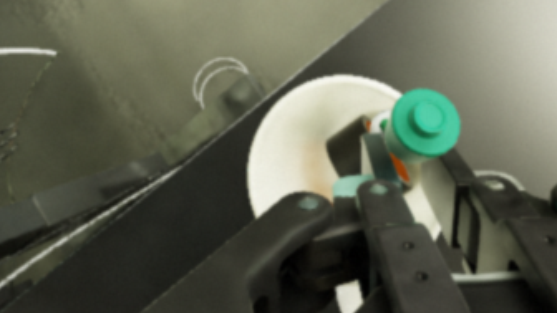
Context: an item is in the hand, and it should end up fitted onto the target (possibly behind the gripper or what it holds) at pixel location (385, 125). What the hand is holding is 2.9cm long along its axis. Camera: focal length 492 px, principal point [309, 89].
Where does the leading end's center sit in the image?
[409, 138]
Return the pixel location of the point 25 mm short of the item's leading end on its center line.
[427, 117]
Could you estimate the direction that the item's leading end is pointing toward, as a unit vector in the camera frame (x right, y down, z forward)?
[0.00, 0.32, 0.95]
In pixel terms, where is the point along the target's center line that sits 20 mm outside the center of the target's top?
[376, 128]
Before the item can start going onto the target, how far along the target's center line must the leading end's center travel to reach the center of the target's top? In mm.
Can't tell exactly when looking along the axis: about 16 to 35 mm. A side view would help.
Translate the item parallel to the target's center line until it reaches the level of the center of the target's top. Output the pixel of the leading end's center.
[414, 134]
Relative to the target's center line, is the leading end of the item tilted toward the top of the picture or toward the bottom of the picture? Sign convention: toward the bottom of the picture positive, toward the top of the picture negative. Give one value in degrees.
18
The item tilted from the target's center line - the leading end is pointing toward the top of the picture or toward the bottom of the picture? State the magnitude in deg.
down, 18°
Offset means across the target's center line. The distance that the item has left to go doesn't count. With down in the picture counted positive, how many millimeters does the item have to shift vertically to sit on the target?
-2.9 mm
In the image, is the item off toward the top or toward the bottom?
Bottom
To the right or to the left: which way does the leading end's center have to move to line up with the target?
left
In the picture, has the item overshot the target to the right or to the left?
It has overshot to the right.
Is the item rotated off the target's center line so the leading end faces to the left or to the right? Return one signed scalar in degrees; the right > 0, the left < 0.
-16
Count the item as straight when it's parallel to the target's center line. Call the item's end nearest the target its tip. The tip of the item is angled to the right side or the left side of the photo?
It is angled to the left side.
